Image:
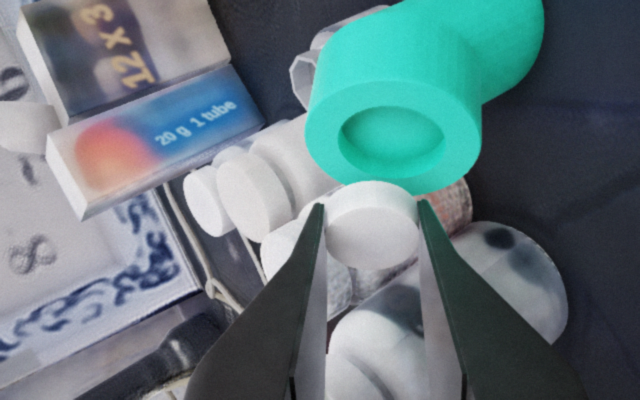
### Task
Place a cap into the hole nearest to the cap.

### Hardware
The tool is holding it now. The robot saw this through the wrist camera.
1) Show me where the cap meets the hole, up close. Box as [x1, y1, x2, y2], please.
[280, 10, 550, 280]
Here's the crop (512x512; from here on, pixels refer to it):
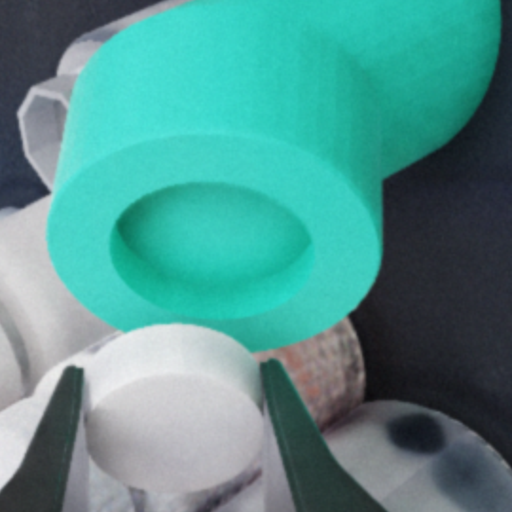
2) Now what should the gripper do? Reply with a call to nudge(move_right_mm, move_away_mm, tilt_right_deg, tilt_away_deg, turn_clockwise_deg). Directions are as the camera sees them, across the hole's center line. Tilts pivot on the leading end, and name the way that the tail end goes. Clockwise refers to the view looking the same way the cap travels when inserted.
nudge(3.9, -16.4, -7, 8, 0)
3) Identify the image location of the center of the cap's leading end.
[171, 381]
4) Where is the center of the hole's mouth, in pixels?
[210, 254]
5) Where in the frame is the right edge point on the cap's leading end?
[261, 383]
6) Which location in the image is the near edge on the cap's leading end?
[175, 316]
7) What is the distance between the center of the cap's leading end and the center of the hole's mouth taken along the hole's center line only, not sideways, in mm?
11.4 mm
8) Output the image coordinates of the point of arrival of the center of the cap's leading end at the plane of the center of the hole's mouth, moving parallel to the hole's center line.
[177, 322]
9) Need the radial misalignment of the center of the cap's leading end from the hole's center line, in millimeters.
16.9 mm
